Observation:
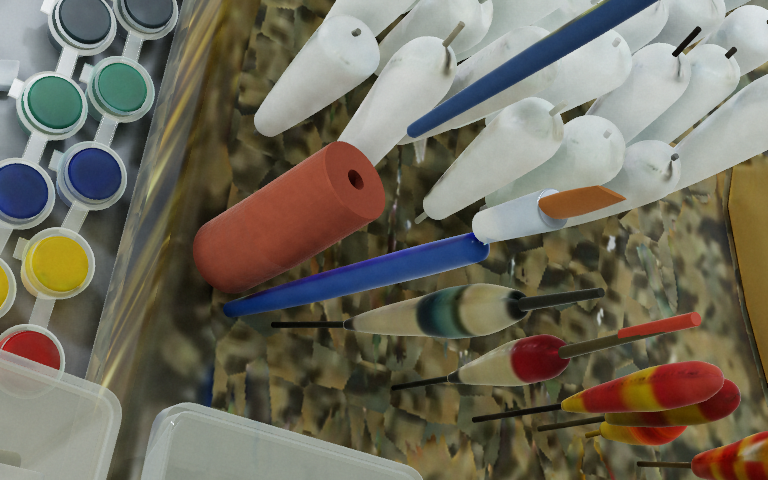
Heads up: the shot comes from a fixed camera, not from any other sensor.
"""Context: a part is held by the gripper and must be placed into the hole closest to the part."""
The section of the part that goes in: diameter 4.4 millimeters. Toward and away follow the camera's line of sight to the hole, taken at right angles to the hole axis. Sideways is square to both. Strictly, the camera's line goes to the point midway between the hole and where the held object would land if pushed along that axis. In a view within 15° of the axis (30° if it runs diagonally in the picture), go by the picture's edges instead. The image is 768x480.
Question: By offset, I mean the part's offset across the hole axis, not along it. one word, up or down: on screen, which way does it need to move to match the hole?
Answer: down
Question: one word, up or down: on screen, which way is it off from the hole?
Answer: up
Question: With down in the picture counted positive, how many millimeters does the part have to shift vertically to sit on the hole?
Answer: 2.5 mm
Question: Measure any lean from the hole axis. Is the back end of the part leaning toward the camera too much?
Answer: Yes
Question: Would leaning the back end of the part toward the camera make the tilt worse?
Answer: Yes
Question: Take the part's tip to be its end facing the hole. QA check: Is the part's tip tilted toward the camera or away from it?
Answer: The tip is tilted 5° away from the camera.
